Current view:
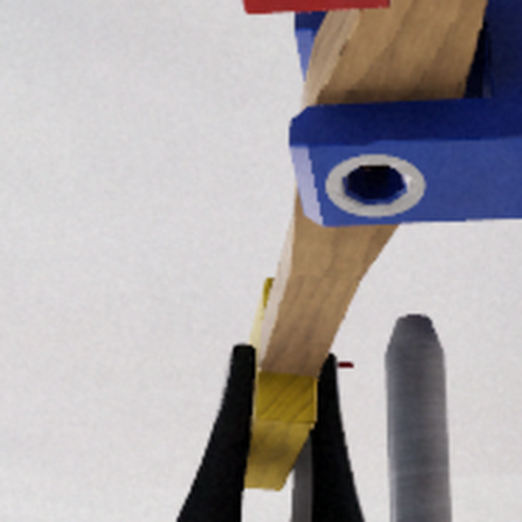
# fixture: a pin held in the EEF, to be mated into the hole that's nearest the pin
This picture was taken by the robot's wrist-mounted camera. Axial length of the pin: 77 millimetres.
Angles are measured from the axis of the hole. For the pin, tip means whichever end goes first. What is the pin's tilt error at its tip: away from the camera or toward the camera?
The tip is off by 15° toward the camera.
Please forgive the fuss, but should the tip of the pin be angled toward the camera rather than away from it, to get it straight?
No
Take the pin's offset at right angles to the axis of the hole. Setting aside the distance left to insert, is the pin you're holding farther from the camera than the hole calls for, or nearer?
Nearer
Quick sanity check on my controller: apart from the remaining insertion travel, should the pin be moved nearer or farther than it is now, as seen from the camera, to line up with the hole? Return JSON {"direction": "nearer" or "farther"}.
{"direction": "farther"}
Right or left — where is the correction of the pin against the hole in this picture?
Left
